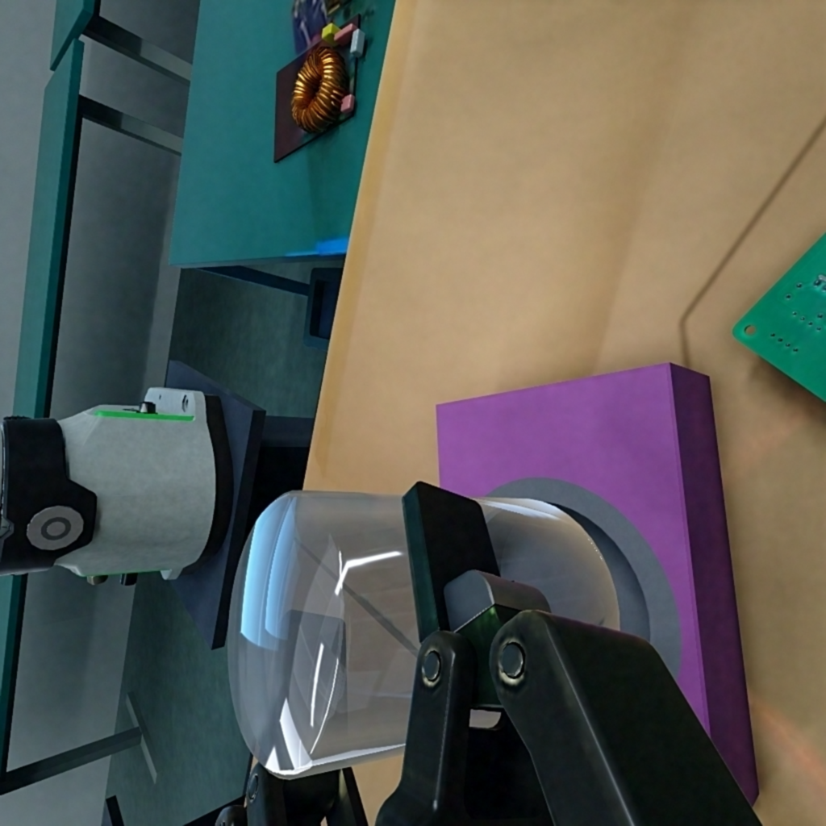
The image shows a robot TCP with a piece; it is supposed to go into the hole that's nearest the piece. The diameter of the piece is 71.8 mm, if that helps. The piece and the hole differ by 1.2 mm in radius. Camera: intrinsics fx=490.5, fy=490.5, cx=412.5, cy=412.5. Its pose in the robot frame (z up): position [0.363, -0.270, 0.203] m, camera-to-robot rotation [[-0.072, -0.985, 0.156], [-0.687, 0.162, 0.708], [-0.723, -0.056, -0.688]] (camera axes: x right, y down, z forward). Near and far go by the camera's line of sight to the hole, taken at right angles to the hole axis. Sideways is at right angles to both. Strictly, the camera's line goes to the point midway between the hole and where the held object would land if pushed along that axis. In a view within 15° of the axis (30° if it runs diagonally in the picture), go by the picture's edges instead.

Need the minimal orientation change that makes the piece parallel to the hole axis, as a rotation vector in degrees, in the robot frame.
[4, -8, 0]
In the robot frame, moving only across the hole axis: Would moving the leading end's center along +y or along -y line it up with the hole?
-y
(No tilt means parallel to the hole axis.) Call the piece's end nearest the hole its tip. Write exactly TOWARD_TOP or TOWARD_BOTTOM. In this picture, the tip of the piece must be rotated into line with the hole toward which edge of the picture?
TOWARD_TOP
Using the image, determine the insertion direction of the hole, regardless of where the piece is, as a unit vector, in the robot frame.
[0.00, 0.00, -1.00]
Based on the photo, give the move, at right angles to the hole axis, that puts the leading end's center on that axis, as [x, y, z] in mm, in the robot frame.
[-2.9, -0.9, 0.0]
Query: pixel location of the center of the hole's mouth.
(544, 604)
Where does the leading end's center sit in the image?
(523, 602)
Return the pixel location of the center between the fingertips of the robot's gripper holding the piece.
(368, 548)
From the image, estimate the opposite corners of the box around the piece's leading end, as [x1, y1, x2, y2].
[452, 499, 621, 721]
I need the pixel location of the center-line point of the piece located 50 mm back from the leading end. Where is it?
(414, 610)
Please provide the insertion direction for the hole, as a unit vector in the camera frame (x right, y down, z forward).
[0.72, 0.06, 0.69]
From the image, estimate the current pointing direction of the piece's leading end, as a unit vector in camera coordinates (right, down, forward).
[0.77, 0.19, 0.61]
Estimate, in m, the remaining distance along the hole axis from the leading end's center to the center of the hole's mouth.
0.0117 m
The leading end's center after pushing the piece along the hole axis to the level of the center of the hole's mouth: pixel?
(541, 595)
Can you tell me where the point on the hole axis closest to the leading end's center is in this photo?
(526, 611)
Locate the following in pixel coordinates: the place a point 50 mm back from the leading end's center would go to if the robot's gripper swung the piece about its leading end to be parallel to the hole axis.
(422, 639)
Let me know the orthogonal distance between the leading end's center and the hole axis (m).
0.0030 m
